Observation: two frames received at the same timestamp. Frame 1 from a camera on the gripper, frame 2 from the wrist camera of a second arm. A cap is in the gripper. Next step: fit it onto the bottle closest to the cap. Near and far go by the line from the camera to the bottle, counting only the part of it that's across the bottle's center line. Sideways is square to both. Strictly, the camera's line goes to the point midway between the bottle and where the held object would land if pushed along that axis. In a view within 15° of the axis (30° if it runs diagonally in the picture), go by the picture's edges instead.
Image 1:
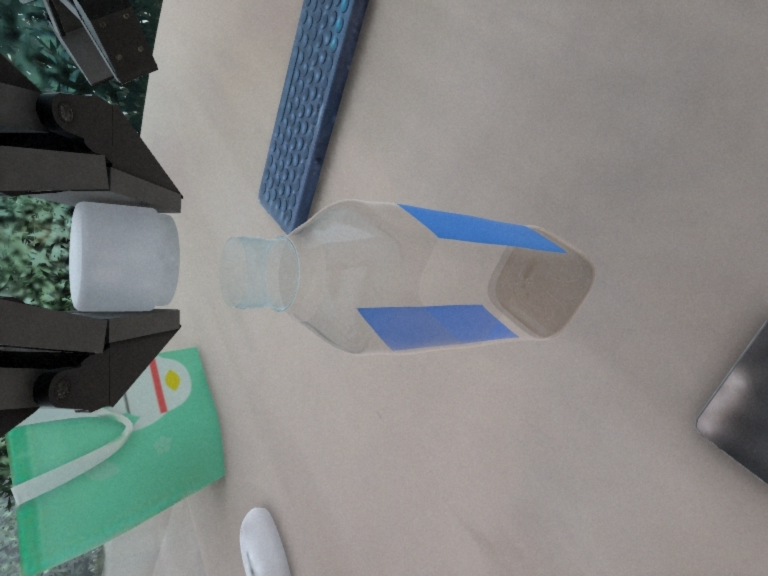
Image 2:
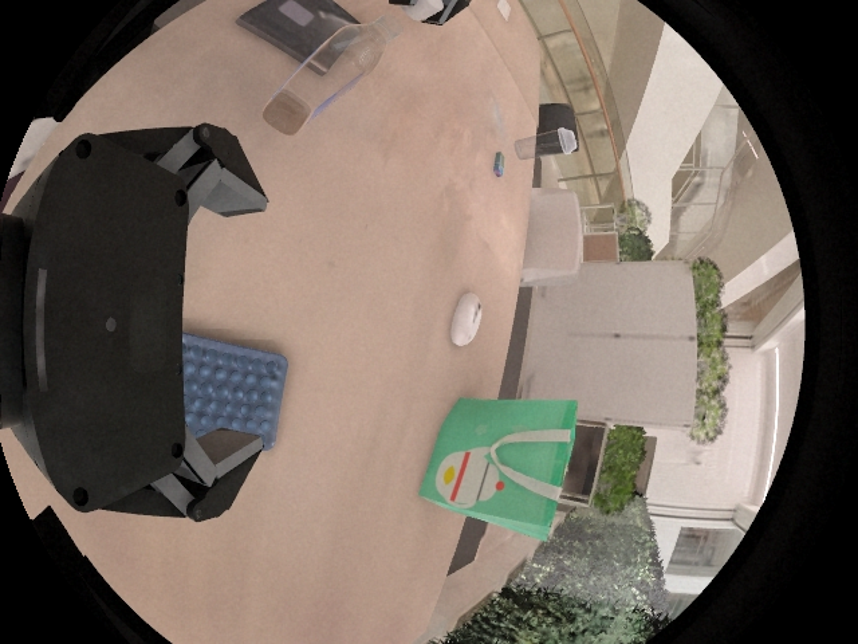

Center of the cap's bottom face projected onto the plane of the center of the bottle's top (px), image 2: (389, 21)
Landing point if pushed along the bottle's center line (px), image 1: (240, 263)
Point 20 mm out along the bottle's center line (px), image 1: (179, 270)
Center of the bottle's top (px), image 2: (392, 24)
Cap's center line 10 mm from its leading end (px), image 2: (419, 3)
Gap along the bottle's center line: 24.4 mm
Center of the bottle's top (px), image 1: (237, 272)
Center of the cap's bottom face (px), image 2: (410, 8)
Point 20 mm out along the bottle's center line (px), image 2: (408, 14)
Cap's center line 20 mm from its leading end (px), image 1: (93, 256)
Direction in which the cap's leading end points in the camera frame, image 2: [-0.78, -0.03, 0.62]
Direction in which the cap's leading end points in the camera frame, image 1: [0.77, 0.01, 0.64]
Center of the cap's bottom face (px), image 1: (166, 260)

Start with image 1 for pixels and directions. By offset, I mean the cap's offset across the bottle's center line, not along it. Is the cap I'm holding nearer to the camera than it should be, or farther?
It's nearer than it should be.

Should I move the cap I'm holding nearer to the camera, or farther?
I should move it farther.
